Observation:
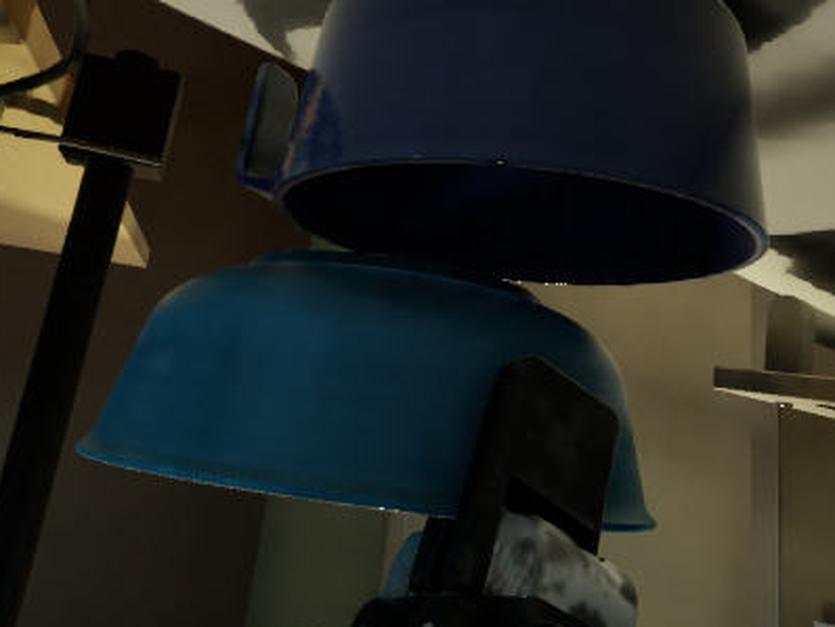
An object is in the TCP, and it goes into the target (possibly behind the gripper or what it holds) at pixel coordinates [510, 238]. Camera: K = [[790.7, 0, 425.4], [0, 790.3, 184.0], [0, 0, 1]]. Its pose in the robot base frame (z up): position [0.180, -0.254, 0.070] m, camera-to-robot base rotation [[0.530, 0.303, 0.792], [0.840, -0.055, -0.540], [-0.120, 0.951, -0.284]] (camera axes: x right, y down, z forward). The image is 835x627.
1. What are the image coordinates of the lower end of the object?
(396, 288)
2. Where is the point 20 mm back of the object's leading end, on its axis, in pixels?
(383, 377)
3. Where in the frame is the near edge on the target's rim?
(538, 169)
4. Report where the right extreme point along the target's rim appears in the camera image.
(741, 265)
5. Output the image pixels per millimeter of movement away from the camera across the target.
1.1
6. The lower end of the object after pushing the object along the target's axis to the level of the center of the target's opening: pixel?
(403, 231)
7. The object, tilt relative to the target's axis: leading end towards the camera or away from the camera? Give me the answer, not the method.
away
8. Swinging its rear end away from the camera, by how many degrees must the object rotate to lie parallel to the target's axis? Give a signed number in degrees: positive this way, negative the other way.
2
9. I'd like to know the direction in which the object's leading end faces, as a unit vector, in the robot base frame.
[0.03, -0.01, -1.00]
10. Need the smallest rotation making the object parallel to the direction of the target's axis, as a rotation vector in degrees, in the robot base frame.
[1, 2, 0]
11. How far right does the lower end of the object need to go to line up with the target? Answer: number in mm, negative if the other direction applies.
24.6
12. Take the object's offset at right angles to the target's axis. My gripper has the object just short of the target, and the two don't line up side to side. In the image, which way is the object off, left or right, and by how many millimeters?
Left, 24.6 mm
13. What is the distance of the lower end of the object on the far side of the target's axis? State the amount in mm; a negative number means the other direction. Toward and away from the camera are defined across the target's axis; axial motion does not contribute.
5.1
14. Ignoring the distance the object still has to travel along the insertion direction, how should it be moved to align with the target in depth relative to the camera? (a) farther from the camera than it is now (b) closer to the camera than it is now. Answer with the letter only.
b
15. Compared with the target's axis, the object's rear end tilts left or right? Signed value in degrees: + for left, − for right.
0
